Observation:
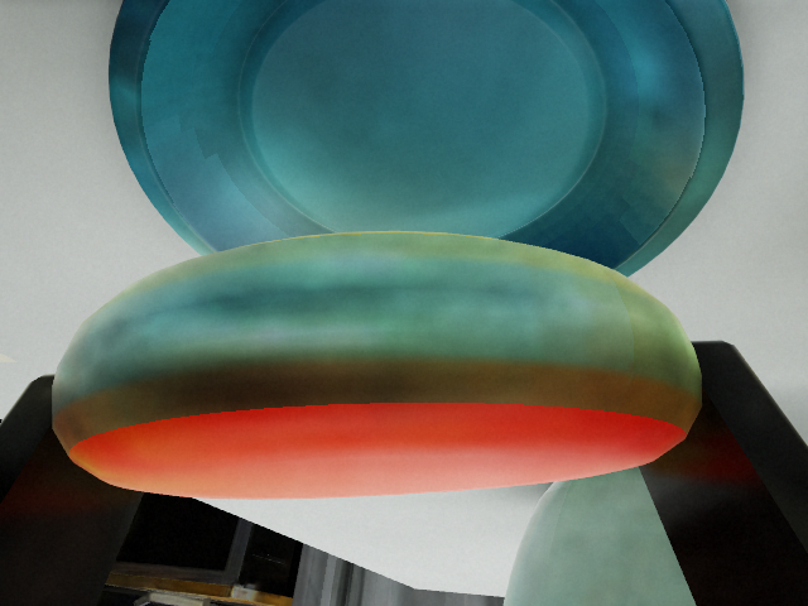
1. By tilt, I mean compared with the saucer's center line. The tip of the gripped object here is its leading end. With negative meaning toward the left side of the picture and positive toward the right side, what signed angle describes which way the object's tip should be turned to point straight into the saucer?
+9.1°
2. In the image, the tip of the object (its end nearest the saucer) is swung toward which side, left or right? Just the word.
left
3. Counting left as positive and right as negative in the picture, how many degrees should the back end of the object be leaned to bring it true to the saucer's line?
9.1°
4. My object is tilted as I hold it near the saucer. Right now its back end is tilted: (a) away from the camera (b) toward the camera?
a
